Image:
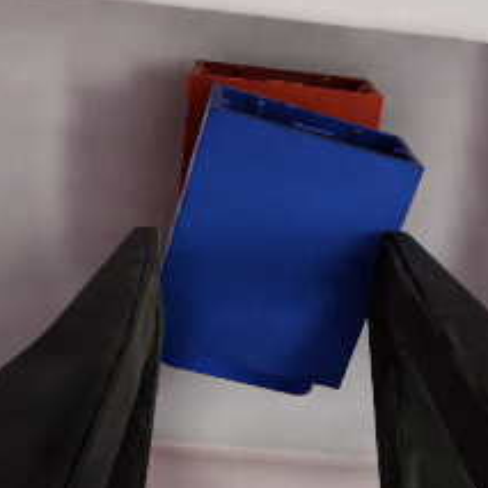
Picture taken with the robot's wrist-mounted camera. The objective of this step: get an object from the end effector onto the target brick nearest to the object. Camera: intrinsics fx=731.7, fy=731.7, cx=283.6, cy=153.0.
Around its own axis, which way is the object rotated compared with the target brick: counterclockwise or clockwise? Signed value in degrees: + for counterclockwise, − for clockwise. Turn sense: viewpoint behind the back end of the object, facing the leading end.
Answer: -10
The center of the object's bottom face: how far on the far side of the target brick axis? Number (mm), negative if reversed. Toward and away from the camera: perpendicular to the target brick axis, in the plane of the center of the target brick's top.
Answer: 3
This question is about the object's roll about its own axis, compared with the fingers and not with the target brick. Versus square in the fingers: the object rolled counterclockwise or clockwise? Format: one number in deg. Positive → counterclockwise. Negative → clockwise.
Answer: -15
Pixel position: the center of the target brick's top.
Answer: (273, 197)
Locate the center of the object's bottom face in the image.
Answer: (274, 216)
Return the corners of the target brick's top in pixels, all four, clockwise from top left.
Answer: (188, 72), (386, 95), (350, 309), (167, 293)
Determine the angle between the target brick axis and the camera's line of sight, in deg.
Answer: 20 degrees
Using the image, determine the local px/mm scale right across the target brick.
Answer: 5.9
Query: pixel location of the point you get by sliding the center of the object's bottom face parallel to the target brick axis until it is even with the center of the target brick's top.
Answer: (273, 213)
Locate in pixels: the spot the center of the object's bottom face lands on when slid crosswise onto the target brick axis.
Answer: (274, 200)
